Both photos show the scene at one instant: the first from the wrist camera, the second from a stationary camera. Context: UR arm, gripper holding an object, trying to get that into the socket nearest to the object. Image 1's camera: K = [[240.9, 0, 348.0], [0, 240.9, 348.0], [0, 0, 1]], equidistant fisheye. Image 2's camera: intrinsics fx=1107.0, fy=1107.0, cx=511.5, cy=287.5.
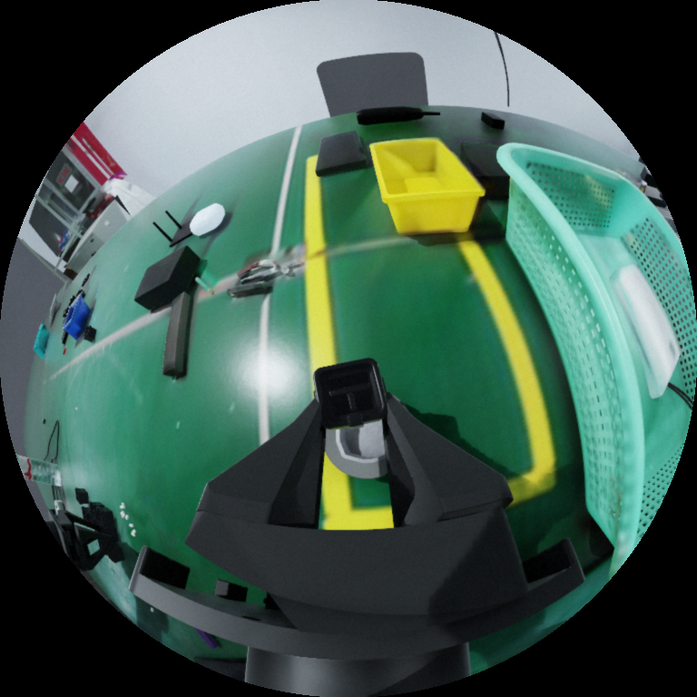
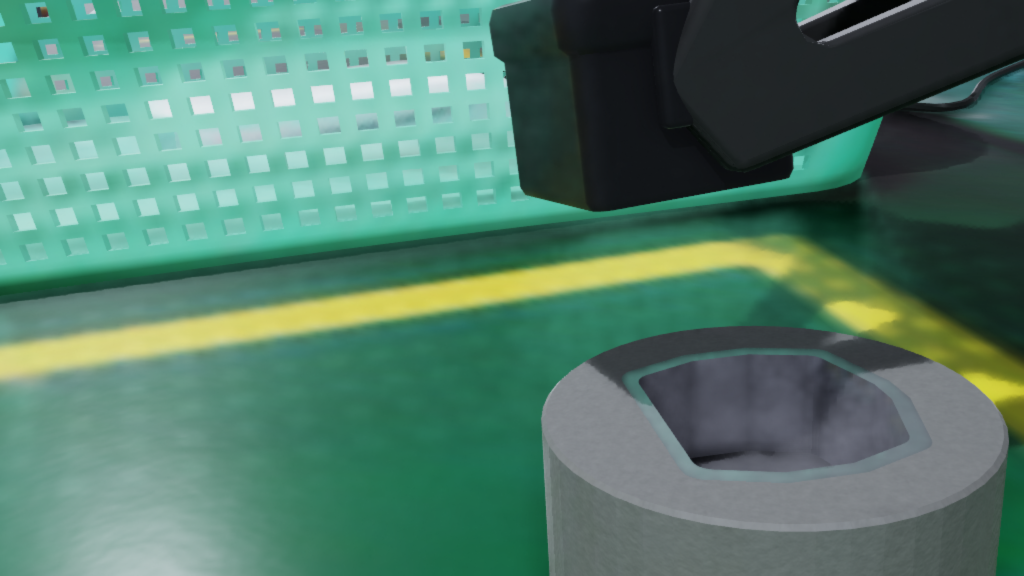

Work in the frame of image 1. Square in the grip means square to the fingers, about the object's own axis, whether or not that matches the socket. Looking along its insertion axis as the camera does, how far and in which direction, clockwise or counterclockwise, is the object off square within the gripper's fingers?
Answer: It's 10° counterclockwise off square in the fingers.
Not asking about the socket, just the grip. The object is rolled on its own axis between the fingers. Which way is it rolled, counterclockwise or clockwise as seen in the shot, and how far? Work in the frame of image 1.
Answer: Counterclockwise, 10°
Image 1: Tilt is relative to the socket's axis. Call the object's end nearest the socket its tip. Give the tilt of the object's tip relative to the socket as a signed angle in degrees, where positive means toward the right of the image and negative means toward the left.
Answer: -8°
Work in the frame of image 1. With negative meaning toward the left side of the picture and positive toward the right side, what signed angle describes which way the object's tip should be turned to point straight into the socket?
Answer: +8°
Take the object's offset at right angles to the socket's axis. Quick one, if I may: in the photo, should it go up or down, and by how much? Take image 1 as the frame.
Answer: Down, 16.4 mm
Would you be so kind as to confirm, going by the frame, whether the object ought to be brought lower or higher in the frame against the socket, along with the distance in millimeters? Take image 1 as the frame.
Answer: Lower, 16.4 mm
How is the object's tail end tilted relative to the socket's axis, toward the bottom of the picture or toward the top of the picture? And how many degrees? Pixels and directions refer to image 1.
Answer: 3° up
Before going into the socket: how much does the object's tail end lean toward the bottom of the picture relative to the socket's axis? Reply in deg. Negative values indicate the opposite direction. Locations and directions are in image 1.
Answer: -3
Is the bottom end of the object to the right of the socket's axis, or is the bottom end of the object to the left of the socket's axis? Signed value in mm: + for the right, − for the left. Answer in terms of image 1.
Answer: -3.0
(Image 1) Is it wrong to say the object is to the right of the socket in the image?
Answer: Yes
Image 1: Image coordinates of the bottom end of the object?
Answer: [352, 402]
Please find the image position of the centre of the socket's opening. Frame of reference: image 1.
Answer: [366, 433]
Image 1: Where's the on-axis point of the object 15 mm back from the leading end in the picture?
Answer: [350, 396]
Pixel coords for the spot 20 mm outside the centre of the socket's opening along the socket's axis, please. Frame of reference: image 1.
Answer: [362, 433]
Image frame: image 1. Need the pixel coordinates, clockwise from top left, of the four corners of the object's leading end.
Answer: [322, 383], [372, 373], [383, 420], [331, 430]
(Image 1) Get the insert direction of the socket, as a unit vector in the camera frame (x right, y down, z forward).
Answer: [0.20, 0.34, 0.92]
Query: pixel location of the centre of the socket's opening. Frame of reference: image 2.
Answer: [764, 406]
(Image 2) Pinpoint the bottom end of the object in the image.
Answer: [649, 185]
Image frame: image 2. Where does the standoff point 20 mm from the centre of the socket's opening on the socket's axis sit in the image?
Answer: [767, 268]
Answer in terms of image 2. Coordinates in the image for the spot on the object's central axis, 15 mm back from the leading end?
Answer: [637, 62]
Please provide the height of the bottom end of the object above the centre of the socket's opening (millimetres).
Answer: 33.4
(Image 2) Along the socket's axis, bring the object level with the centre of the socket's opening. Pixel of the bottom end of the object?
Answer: [653, 429]
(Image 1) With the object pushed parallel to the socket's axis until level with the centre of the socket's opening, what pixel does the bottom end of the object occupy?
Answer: [361, 408]
